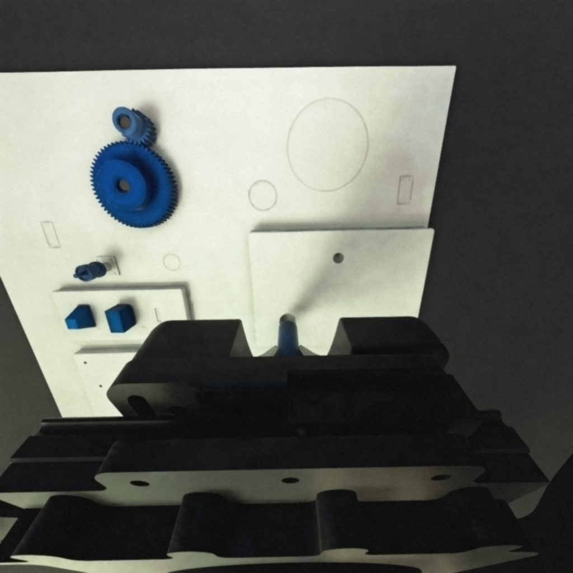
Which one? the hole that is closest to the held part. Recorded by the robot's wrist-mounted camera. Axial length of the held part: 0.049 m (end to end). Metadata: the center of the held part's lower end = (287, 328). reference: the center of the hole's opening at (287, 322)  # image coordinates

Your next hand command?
Shift the held part 1.9 mm further from the camera. Then push it straight in.
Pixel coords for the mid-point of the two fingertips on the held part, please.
(287, 350)
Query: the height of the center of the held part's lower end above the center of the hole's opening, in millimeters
15.2
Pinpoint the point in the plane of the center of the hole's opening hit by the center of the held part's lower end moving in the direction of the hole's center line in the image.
(287, 320)
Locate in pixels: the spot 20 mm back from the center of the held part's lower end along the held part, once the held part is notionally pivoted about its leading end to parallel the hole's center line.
(288, 341)
